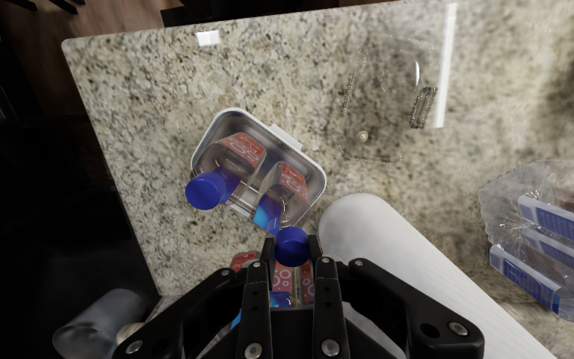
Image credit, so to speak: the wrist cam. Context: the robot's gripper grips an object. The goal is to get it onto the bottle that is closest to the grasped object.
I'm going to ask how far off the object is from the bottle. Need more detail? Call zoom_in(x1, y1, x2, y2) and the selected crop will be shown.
zoom_in(250, 180, 350, 280)
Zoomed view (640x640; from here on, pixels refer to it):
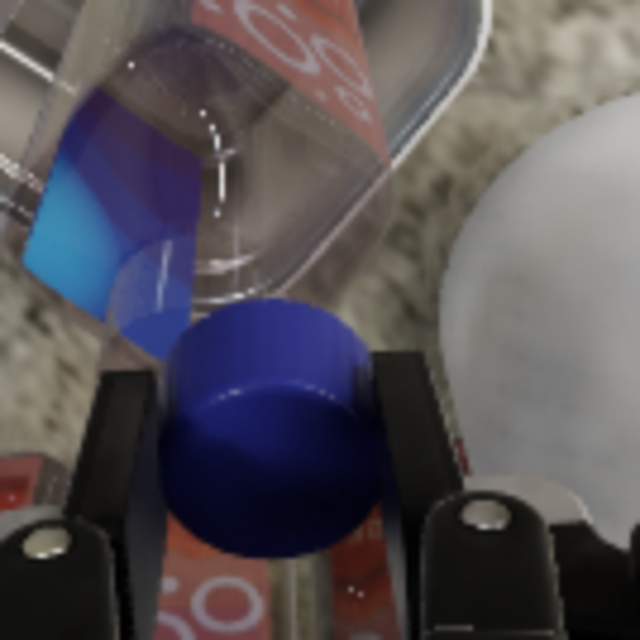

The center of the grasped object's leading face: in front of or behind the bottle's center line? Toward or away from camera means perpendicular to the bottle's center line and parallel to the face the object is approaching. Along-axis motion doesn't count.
in front

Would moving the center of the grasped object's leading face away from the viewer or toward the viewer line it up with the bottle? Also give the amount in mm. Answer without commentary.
3.9 mm away

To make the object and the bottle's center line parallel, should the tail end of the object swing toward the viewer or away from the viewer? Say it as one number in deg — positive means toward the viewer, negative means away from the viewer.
4

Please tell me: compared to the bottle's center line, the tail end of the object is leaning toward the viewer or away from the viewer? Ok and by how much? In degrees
4 degrees away

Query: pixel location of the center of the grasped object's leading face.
[268, 390]

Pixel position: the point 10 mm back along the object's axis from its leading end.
[270, 441]

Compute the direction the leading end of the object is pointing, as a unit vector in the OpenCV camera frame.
[0.00, -0.38, 0.92]

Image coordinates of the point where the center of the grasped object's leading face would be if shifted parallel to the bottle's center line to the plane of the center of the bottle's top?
[268, 365]

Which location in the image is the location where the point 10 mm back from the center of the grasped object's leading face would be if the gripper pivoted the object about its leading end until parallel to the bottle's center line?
[269, 437]
